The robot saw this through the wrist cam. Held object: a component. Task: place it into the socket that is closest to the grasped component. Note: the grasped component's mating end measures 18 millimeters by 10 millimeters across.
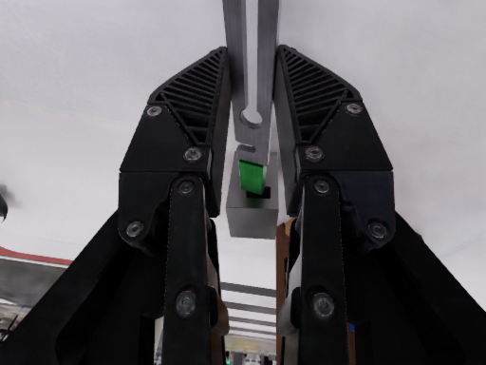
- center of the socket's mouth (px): [258, 192]
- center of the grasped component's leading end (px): [253, 187]
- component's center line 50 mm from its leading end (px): [252, 144]
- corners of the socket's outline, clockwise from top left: [246, 185], [270, 186], [270, 198], [244, 197]
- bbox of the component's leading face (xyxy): [240, 179, 265, 195]
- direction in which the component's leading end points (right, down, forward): [0.04, 0.57, 0.82]
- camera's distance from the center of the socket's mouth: 19.1 cm
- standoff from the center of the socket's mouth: 3.8 mm
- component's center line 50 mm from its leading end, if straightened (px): [252, 138]
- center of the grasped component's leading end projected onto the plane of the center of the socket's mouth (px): [253, 190]
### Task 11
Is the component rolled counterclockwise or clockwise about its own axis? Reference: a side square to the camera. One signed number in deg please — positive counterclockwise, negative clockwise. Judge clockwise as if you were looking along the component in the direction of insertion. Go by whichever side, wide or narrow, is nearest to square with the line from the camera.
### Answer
-19.7
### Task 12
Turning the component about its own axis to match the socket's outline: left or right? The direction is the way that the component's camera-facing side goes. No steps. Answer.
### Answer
right
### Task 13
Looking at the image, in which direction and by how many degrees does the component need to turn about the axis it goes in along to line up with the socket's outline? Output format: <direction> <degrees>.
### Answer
counterclockwise 16.1
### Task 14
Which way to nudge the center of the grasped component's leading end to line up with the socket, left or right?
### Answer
right
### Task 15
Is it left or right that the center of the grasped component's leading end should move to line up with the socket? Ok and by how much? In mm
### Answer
right, 4.0 mm
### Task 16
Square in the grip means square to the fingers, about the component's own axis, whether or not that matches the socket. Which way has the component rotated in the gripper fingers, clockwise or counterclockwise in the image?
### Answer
Clockwise
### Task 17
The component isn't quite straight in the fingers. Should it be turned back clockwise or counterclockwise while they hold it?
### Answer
It should be turned back counterclockwise, 19.4 degrees.
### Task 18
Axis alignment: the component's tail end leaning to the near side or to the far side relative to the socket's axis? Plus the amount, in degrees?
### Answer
near side, 6.6°
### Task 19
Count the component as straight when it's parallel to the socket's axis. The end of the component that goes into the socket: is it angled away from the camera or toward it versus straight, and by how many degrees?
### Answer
Away from the camera, 6.6°
